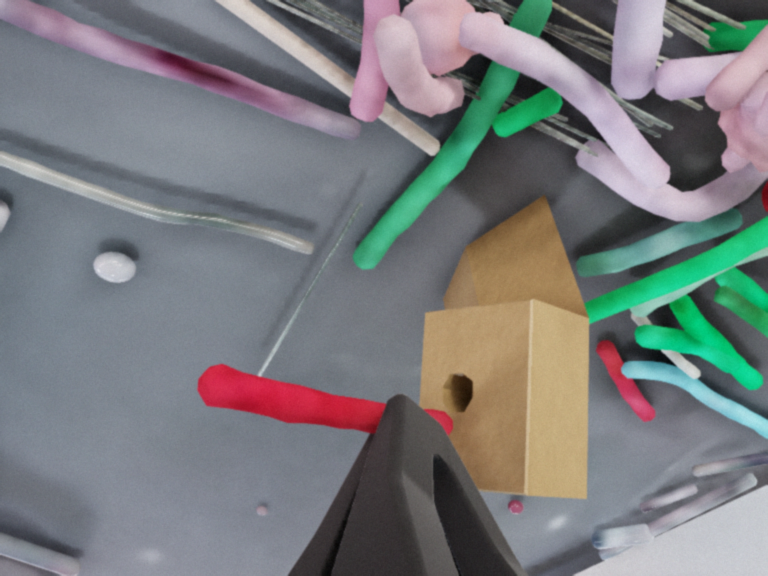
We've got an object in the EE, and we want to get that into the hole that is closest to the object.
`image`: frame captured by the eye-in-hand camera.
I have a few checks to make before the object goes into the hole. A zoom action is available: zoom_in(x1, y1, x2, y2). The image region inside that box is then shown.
zoom_in(360, 350, 550, 540)
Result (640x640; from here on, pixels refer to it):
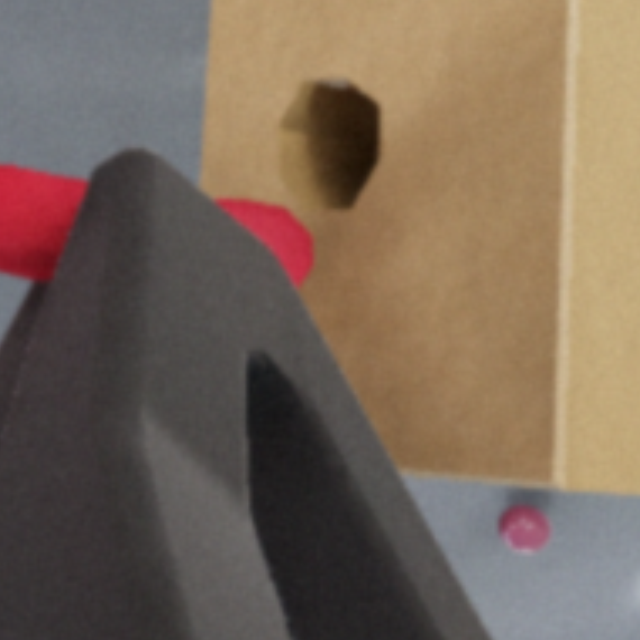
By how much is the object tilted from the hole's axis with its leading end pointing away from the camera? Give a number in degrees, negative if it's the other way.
10
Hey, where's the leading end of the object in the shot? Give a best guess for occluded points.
(289, 253)
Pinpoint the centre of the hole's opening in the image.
(328, 142)
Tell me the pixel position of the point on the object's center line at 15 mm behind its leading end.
(165, 232)
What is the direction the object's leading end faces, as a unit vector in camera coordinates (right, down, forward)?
[0.57, 0.23, 0.79]
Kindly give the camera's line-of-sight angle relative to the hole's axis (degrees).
41
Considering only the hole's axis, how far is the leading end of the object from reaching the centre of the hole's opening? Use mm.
2 mm
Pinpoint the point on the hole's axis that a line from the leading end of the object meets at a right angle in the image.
(309, 139)
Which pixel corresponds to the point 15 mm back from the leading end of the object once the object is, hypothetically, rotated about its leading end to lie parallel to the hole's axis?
(130, 230)
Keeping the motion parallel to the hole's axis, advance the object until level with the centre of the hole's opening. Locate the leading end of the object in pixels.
(308, 256)
